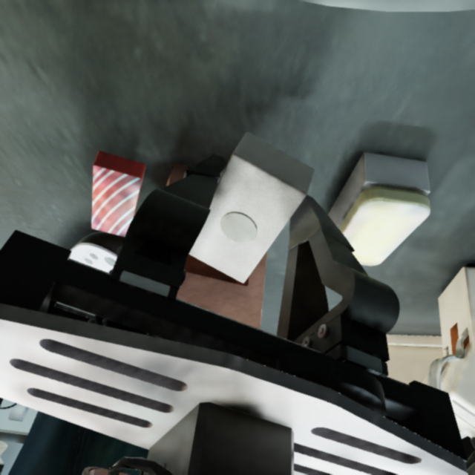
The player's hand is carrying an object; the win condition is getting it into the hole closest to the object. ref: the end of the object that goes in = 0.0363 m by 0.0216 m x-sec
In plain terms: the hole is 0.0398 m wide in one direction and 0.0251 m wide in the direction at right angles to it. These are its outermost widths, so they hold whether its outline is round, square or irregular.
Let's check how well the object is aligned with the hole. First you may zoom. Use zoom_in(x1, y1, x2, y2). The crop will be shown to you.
zoom_in(150, 130, 340, 320)
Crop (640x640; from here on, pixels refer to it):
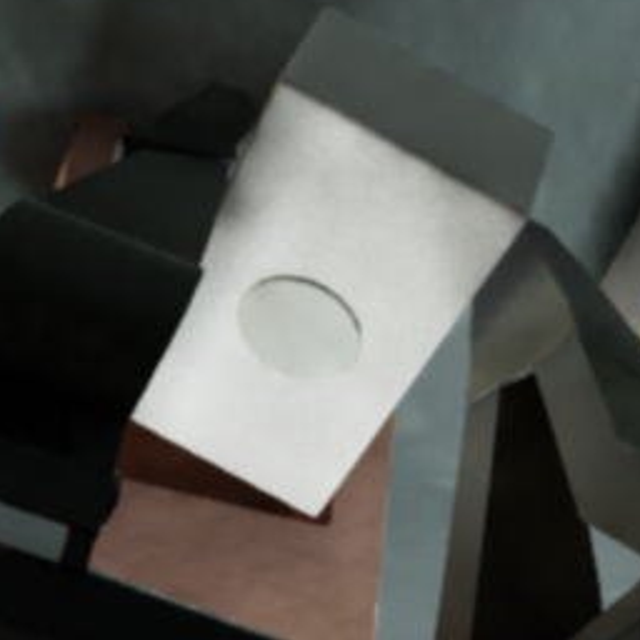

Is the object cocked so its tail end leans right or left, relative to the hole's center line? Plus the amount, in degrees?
Right, 2.9°

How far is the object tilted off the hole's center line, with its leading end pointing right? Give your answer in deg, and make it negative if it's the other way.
-2.9
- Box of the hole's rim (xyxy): [108, 344, 344, 528]
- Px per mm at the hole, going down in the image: 5.3
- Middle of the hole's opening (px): (231, 435)
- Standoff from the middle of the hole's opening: 9.1 mm

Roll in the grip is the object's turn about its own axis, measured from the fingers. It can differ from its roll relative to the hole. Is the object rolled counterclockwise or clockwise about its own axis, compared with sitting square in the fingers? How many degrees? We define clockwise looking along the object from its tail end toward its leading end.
Clockwise, 12.2°
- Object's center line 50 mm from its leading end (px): (358, 221)
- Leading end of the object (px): (239, 424)
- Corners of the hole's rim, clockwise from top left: (133, 344), (344, 399), (330, 528), (108, 475)

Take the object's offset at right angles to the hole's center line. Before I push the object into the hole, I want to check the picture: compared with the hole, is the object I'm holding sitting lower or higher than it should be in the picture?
lower

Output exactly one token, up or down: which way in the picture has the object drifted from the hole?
down
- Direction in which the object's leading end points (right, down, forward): [-0.37, 0.61, 0.70]

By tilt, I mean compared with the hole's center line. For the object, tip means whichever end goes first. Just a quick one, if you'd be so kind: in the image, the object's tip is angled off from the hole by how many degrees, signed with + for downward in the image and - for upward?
+14.5°

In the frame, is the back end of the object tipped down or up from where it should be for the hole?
up

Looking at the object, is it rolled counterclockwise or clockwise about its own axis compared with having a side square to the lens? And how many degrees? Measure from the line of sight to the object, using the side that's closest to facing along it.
Counterclockwise, 2.5°
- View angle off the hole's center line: 27.5°
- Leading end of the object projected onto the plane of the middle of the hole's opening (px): (223, 443)

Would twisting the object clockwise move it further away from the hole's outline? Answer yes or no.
Yes

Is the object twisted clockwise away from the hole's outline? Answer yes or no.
Yes
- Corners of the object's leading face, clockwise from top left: (168, 333), (351, 432), (314, 521), (118, 415)

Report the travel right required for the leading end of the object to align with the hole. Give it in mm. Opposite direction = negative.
1.4

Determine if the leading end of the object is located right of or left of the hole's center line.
Left
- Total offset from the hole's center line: 2.2 mm
